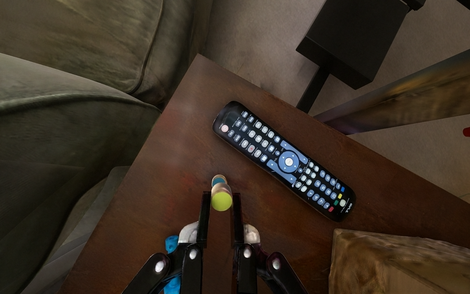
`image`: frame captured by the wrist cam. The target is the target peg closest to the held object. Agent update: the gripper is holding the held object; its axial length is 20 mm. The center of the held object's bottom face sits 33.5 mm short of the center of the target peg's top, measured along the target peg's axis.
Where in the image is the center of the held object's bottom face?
(221, 191)
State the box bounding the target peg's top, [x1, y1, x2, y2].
[211, 176, 227, 191]
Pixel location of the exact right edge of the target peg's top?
(227, 183)
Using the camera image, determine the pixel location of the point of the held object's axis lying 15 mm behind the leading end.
(221, 198)
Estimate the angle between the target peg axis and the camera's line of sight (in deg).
9.3°
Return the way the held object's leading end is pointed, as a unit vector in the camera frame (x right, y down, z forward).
[-0.12, -0.11, 0.99]
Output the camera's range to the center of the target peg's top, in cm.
18.3 cm
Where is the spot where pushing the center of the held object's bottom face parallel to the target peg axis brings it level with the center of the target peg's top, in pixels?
(220, 185)
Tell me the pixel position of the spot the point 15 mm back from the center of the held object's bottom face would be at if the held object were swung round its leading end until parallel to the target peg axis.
(221, 195)
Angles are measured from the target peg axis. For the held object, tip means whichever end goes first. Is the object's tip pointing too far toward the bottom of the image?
No
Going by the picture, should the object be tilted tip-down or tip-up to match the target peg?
tip-down
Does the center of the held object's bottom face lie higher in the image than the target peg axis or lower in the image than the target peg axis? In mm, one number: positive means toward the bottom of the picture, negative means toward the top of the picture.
2
